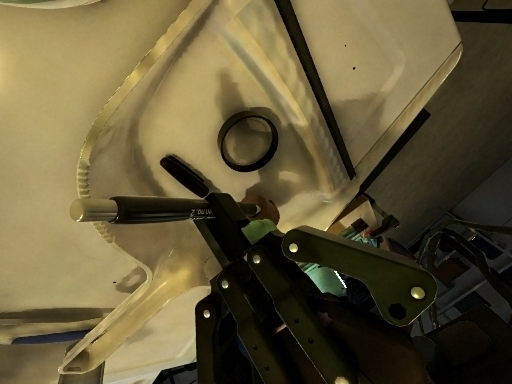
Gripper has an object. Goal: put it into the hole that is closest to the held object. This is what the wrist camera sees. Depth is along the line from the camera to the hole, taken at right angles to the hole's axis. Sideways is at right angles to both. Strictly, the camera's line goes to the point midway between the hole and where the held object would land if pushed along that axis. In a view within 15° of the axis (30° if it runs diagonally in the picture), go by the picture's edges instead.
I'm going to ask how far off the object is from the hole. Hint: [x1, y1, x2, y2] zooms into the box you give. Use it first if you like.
[210, 150, 310, 250]
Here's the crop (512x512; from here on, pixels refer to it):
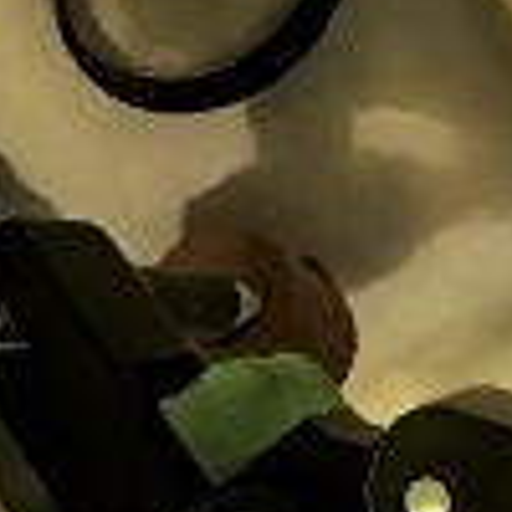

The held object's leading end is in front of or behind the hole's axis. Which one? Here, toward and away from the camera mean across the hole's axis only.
in front

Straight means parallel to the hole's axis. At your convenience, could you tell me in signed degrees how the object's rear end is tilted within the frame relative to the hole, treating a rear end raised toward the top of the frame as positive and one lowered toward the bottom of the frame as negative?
-11°

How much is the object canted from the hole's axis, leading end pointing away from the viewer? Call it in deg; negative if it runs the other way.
7

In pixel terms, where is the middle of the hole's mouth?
(215, 303)

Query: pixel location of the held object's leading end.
(253, 303)

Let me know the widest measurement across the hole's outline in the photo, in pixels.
93

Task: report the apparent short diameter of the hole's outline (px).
82

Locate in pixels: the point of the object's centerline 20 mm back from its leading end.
(207, 303)

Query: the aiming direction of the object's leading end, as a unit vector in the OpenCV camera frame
[0.38, 0.07, 0.92]

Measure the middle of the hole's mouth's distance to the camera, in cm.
20.7 cm

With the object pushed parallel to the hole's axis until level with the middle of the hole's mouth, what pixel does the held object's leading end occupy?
(259, 307)
